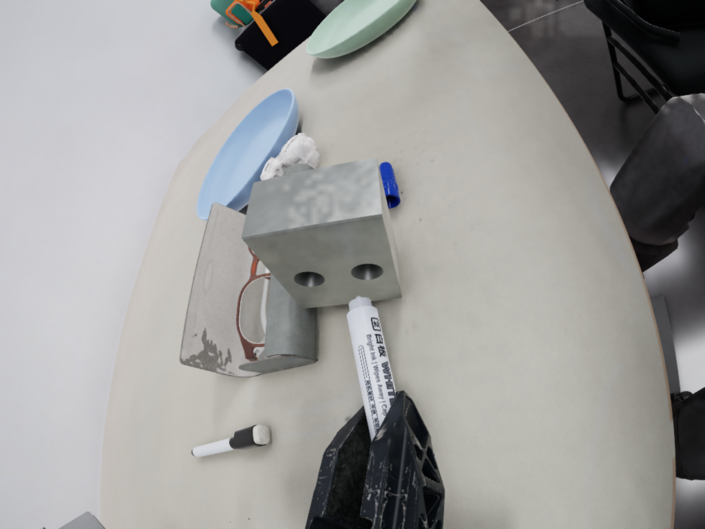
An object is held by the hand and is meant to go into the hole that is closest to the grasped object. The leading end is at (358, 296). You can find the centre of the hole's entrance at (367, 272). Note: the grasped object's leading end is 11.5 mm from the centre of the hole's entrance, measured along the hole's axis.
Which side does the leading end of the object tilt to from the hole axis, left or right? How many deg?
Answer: 9° left
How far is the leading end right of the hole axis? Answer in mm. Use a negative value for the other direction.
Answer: -4
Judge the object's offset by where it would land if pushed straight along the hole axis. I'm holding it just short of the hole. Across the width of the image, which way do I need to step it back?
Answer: To the right.
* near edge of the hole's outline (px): (367, 263)
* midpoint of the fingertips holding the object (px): (387, 398)
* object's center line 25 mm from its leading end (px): (369, 349)
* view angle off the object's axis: 64°
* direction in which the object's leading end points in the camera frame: [-0.18, -0.84, 0.52]
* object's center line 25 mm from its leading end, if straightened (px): (359, 350)
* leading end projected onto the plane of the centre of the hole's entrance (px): (357, 273)
